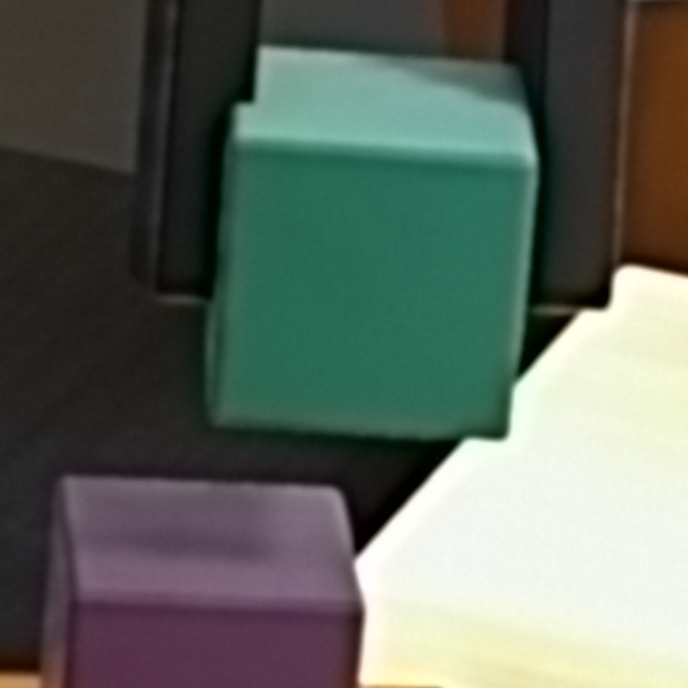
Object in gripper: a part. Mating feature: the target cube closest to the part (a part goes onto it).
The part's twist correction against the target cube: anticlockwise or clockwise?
The twist correction is anticlockwise.

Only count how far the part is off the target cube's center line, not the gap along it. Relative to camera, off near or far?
Near

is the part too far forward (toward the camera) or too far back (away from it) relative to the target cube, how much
too far forward, 2 mm

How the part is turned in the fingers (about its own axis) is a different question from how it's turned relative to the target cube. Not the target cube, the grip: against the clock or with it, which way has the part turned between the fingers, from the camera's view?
with

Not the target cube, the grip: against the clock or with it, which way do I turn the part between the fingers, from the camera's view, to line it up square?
against

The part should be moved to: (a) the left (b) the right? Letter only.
a

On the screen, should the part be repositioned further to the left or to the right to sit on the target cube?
It should be repositioned further to the left.

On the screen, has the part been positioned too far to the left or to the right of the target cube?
It has been positioned too far to the right.
